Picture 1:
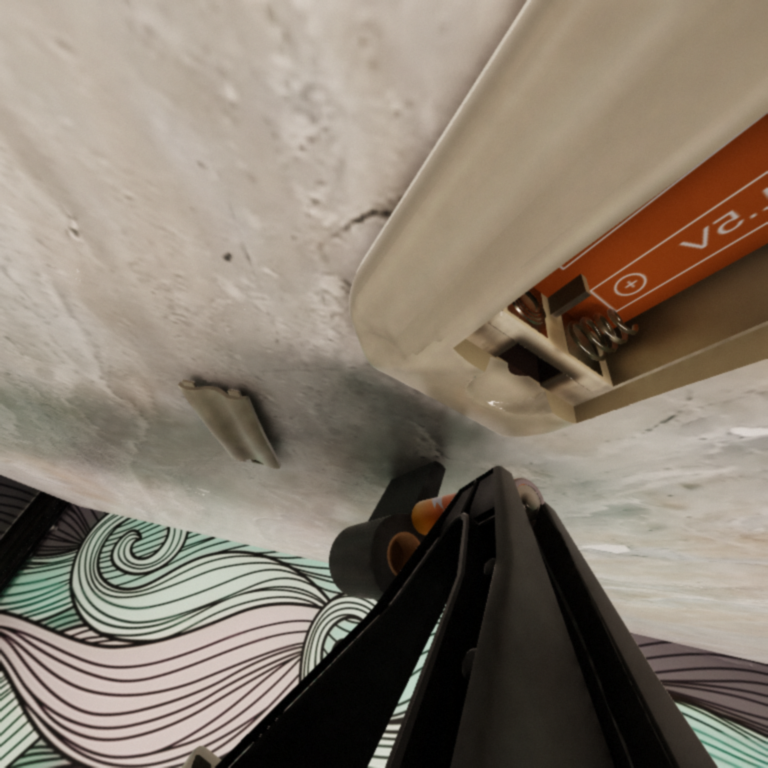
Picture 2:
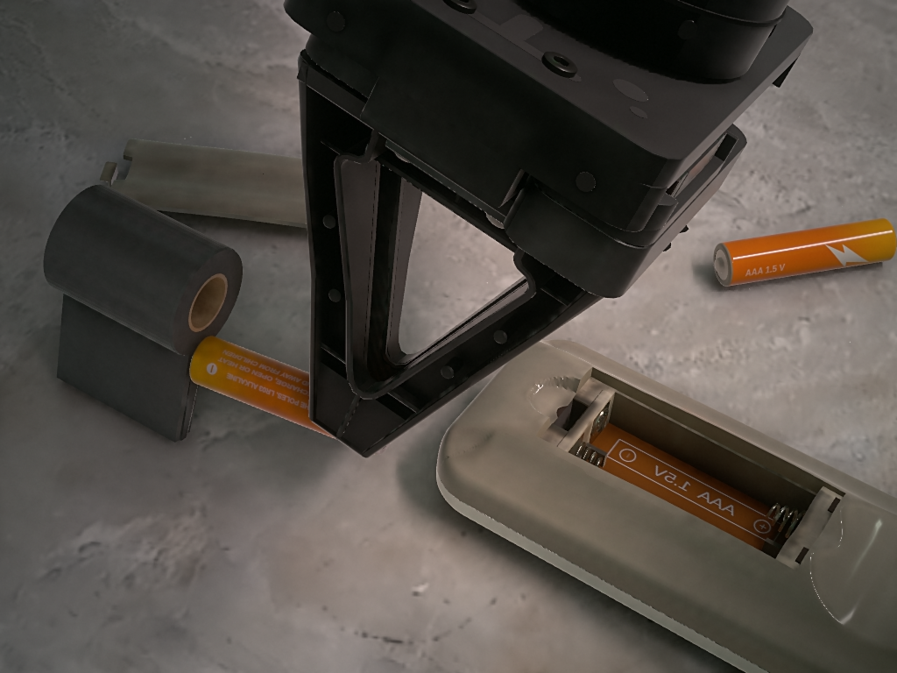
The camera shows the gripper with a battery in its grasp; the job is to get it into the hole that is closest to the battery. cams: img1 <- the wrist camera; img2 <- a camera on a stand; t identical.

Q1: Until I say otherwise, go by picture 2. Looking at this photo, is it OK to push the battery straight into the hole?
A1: Not yet. Tilt the battery's tail end 6° down in the image, pivoting on its leading end. Shift the battery 11 mm up in the image and 7 mm towards the camera. Then guide it straight in.
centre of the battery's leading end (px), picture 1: (424, 517)
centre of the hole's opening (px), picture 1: (405, 555)
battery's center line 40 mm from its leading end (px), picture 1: (517, 503)
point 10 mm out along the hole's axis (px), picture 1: (425, 553)
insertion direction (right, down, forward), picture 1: [-0.49, 0.44, 0.75]
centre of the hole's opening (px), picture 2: (208, 302)
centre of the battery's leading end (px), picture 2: (201, 358)
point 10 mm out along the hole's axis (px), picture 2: (248, 323)
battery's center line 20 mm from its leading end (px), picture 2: (285, 391)
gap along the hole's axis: 1 mm
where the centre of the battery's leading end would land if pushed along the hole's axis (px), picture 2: (197, 356)
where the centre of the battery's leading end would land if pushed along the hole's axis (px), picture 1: (422, 518)

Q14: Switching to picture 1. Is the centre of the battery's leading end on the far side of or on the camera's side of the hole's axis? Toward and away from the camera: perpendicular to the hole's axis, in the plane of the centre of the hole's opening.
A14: far side

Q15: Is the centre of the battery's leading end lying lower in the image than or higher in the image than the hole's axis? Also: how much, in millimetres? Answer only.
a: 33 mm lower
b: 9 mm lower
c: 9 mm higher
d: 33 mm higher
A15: c

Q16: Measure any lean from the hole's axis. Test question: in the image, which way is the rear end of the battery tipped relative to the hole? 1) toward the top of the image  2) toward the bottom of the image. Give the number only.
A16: 2

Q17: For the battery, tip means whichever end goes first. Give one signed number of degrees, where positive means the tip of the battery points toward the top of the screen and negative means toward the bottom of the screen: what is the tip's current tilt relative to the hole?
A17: 2
